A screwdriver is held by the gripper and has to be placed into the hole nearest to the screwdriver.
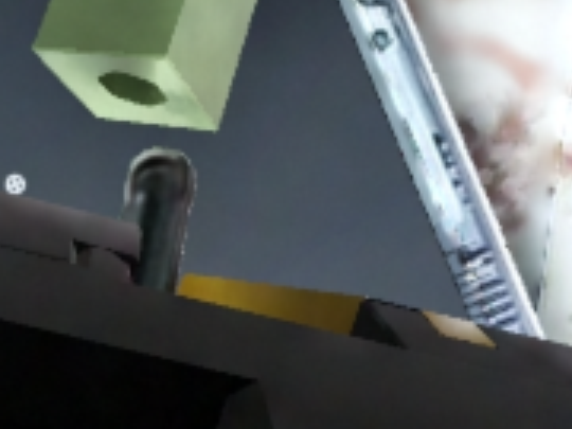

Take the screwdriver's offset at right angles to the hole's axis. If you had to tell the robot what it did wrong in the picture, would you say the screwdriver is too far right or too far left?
I'd say it's too far right.
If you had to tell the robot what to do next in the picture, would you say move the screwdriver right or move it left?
I'd say move it left.
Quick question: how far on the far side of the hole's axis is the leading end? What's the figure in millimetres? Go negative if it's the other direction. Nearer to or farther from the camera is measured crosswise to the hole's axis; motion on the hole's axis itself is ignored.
-2
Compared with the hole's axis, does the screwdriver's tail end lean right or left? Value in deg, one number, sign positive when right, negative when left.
+6
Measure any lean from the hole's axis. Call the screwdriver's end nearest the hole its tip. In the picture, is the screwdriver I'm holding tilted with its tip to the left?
Yes
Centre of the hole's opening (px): [132, 89]
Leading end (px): [166, 156]
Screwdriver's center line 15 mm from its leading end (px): [147, 250]
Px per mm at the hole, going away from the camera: 2.5
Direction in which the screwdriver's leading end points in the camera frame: [0.21, -0.89, 0.40]
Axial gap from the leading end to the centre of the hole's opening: 10 mm
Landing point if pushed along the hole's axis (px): [184, 100]
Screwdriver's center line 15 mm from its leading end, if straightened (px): [136, 250]
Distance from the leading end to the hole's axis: 9 mm
